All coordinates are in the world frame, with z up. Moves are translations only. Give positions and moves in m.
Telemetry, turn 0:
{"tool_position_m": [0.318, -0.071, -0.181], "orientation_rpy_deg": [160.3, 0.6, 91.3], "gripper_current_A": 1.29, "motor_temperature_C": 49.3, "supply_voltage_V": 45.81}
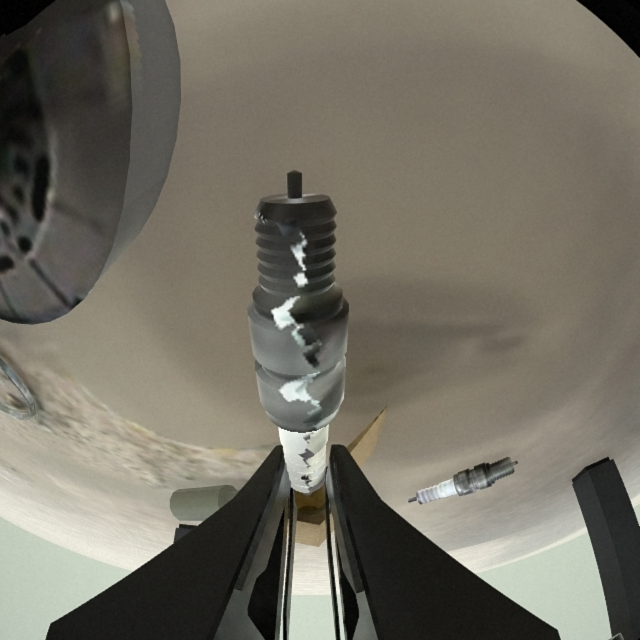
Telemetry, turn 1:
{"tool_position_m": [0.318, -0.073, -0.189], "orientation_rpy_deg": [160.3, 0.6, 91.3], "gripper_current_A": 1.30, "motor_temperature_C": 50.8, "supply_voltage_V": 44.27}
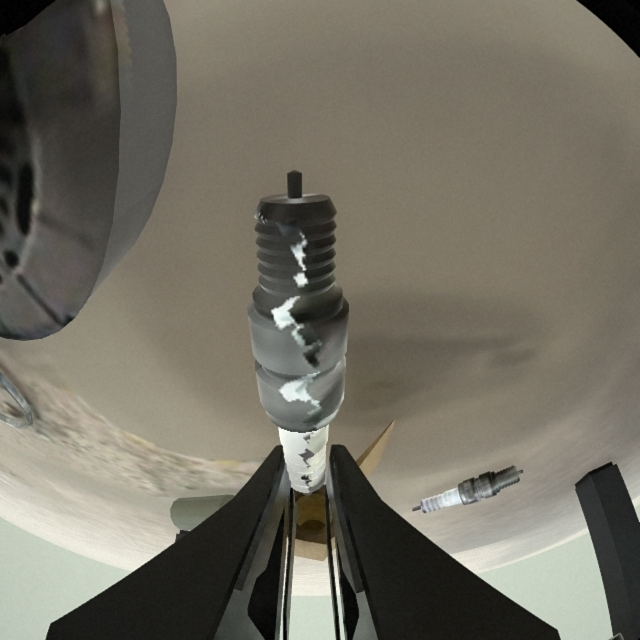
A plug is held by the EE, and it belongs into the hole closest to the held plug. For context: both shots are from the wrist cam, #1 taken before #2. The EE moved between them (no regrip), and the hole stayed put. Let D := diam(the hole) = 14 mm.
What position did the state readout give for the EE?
[0.318, -0.073, -0.189]

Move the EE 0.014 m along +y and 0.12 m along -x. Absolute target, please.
[0.198, -0.059, -0.189]
